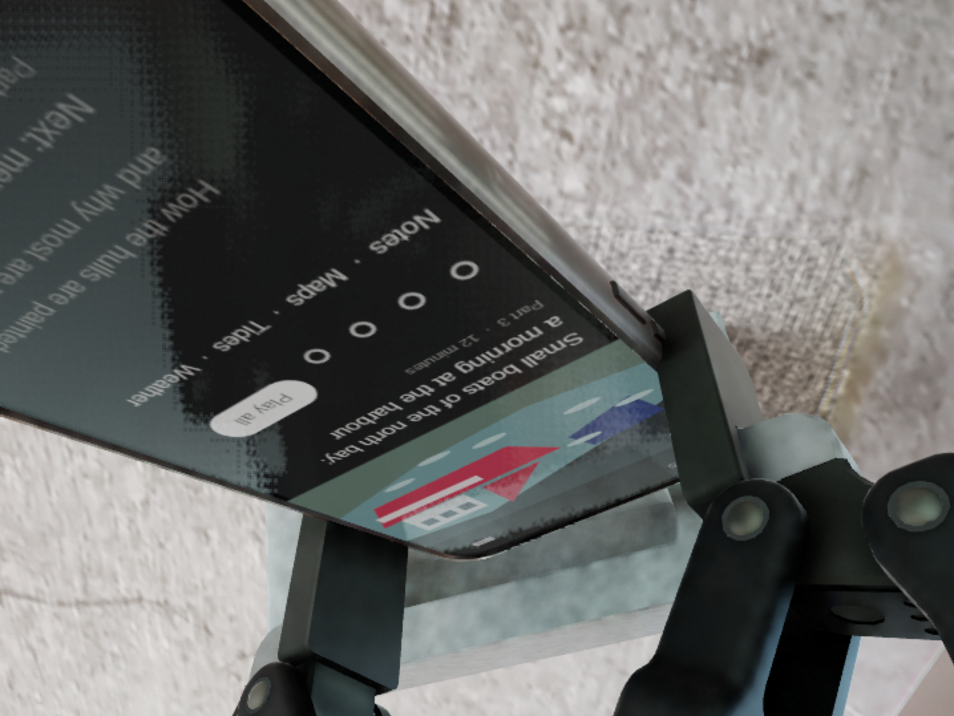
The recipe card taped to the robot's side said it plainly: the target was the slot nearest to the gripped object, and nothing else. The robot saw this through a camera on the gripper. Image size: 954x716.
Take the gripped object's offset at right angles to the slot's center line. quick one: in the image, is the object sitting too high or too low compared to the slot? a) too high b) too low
a

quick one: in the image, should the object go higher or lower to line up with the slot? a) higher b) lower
b

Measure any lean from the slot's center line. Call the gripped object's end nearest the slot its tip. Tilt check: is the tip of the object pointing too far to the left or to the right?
right

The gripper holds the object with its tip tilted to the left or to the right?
The tip is tilted to the right.

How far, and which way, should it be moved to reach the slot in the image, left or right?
24 mm left

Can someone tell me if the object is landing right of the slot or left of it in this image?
It's landing right of it.

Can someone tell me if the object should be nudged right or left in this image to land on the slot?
It should be nudged left.

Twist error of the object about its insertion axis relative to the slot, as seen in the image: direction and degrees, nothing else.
counterclockwise 1.7°

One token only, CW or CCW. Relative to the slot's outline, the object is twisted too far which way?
CCW
